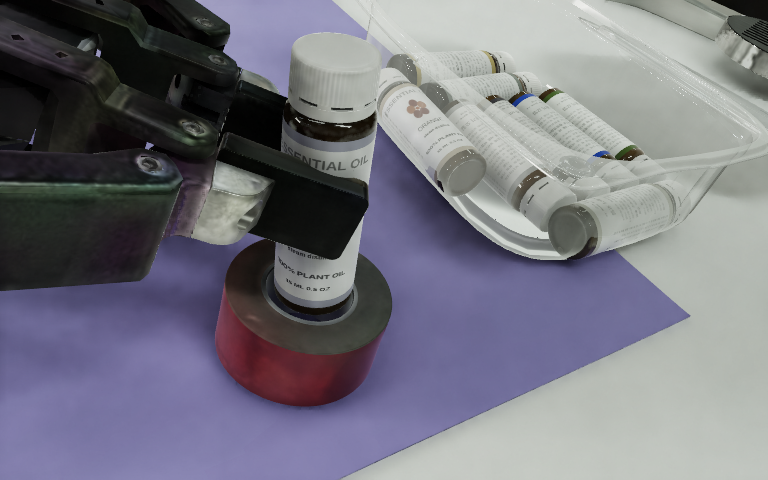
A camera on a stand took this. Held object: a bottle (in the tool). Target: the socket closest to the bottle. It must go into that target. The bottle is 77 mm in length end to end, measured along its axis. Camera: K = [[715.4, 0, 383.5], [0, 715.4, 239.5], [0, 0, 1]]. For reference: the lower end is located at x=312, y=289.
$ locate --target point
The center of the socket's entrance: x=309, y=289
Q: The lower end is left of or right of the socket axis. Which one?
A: right
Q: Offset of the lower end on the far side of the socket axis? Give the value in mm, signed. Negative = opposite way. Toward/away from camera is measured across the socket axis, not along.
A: -2.2
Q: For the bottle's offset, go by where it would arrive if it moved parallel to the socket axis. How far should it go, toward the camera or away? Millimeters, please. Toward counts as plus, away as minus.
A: -2.2 mm
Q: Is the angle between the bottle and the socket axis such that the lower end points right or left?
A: right
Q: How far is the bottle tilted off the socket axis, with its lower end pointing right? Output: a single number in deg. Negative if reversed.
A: 7
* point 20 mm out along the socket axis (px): x=322, y=239
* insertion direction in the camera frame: [-0.25, 0.75, 0.61]
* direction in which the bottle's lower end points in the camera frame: [-0.14, 0.77, 0.62]
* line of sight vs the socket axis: 47°
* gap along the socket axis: 2.2 mm
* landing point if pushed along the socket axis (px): x=311, y=294
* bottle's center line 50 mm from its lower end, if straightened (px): x=349, y=151
